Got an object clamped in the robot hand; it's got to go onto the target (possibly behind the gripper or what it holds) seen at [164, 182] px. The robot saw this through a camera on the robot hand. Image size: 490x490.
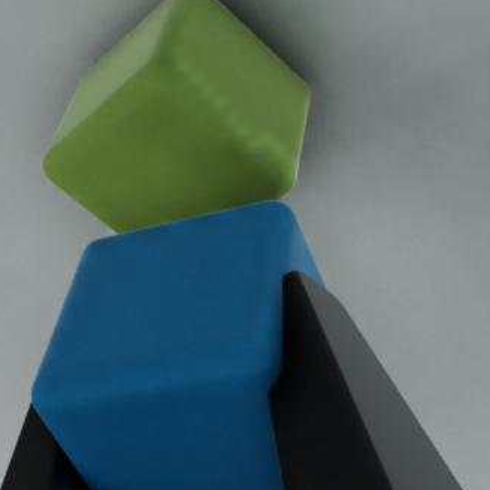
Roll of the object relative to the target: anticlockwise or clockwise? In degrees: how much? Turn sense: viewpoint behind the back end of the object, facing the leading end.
25° clockwise
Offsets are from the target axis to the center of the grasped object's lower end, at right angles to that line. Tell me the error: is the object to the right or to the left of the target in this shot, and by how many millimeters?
To the right, 11 millimeters
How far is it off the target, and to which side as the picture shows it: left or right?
11 mm to the right
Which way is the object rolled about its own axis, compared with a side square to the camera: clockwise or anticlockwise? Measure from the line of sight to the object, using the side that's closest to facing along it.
Anticlockwise
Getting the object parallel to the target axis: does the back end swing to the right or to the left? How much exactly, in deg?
1° left
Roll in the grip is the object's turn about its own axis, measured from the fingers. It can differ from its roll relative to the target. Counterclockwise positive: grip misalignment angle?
-12°
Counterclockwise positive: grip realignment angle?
+12°
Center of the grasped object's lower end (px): [222, 291]
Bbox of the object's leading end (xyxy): [83, 187, 354, 379]
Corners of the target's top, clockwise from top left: [35, 175], [156, 67], [296, 190], [170, 282]
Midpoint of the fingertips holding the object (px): [177, 341]
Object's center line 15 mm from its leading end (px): [203, 382]
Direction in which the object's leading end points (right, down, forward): [0.10, -0.61, 0.79]
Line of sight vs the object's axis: 43°
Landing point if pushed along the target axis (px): [243, 201]
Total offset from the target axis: 11 mm
